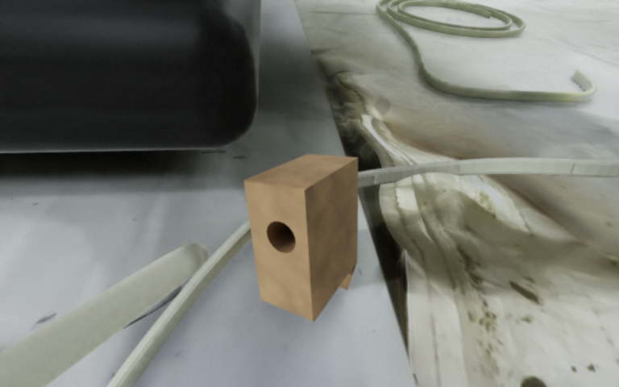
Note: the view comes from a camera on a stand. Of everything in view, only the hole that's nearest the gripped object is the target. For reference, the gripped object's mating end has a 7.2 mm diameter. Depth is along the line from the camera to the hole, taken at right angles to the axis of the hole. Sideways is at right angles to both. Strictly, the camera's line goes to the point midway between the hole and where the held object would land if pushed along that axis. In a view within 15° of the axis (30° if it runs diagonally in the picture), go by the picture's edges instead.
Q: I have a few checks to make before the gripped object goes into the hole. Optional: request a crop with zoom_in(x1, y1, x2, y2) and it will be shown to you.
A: zoom_in(40, 77, 350, 387)
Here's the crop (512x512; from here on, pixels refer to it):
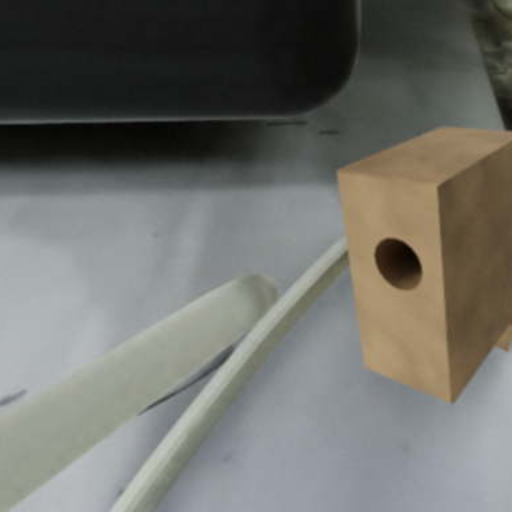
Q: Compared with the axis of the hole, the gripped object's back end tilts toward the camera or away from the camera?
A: toward
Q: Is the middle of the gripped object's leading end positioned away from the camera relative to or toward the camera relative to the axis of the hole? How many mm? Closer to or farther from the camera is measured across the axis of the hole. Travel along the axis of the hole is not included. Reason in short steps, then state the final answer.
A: Leading end at [268, 285], hole at [397, 264]
Gap along the axis ≈ 21.2 mm
Pushed straight in, it lands at [363, 228]
Its miss has a component of 8.7 px away from the camera
Scale that way ≈ 3.79 px/mm
Offset = 8.7 / 3.79 = 2.3 mm
Answer: away, 2.3 mm
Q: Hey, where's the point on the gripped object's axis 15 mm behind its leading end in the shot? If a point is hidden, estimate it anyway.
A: [176, 346]
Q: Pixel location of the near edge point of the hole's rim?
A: [415, 253]
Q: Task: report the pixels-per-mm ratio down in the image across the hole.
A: 5.6
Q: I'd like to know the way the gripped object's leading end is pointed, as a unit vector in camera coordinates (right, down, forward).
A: [0.39, -0.31, 0.87]
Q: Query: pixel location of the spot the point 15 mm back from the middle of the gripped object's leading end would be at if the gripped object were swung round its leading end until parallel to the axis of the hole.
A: [167, 346]
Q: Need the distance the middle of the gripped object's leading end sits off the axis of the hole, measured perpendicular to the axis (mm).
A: 9.2 mm
